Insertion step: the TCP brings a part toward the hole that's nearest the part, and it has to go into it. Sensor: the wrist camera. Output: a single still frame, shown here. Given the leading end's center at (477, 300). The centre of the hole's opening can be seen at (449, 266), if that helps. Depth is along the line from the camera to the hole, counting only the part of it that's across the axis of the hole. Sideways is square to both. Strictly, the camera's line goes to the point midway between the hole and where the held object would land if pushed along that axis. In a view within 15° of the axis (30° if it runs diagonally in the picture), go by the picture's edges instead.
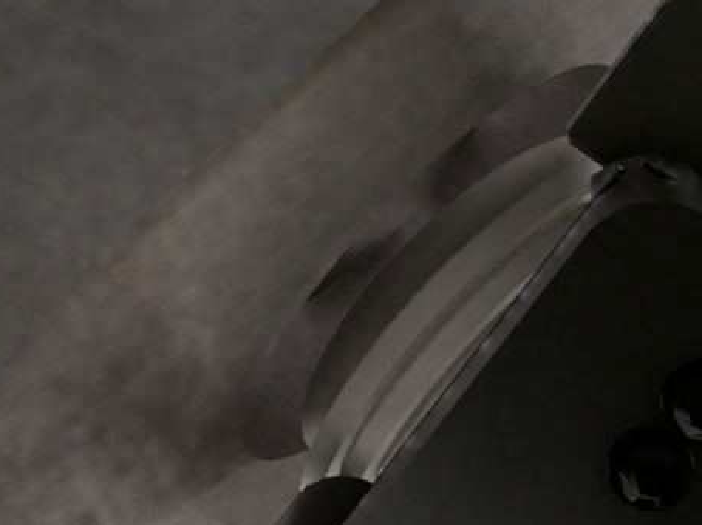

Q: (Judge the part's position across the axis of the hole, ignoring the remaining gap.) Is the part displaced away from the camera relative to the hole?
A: Yes
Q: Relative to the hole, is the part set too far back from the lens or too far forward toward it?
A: Too far back from the lens, 3.7 mm.
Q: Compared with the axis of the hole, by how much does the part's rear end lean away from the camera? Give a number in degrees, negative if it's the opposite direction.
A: -8
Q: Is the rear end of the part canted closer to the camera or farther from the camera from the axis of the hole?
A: closer
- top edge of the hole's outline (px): (622, 85)
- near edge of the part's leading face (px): (412, 237)
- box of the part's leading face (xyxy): [301, 131, 627, 458]
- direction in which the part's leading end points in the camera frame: [-0.67, -0.60, 0.45]
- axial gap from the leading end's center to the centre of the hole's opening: 6.5 mm
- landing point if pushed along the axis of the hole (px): (450, 274)
